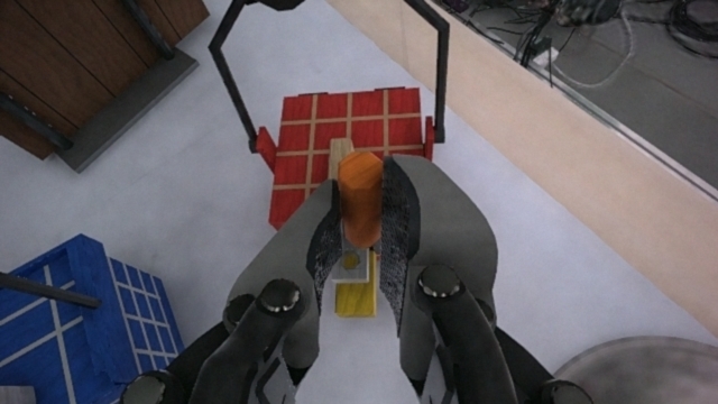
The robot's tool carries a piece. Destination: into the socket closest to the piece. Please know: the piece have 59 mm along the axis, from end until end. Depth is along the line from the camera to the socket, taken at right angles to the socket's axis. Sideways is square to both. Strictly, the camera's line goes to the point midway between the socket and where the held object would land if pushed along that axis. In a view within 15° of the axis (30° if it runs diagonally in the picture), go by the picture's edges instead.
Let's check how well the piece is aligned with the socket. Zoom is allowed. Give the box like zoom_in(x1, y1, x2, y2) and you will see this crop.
zoom_in(290, 200, 410, 320)
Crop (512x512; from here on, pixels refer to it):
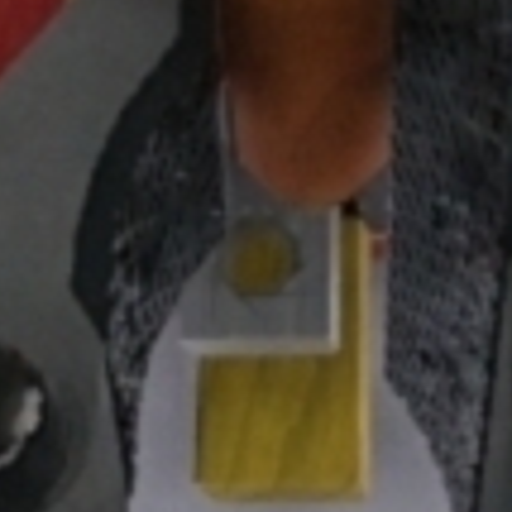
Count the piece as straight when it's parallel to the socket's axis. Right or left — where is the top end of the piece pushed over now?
It is pushed over to the right.
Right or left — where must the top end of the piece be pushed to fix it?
It must be pushed to the left.
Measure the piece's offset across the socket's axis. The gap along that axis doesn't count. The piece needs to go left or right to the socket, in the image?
Left
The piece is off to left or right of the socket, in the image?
Right
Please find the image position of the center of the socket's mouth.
(256, 255)
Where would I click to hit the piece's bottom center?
(316, 199)
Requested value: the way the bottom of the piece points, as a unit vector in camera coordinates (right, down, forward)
[0.02, 0.47, 0.88]
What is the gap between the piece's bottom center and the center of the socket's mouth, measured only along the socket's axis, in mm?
16.6 mm
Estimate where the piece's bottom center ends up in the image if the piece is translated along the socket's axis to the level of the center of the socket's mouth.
(334, 249)
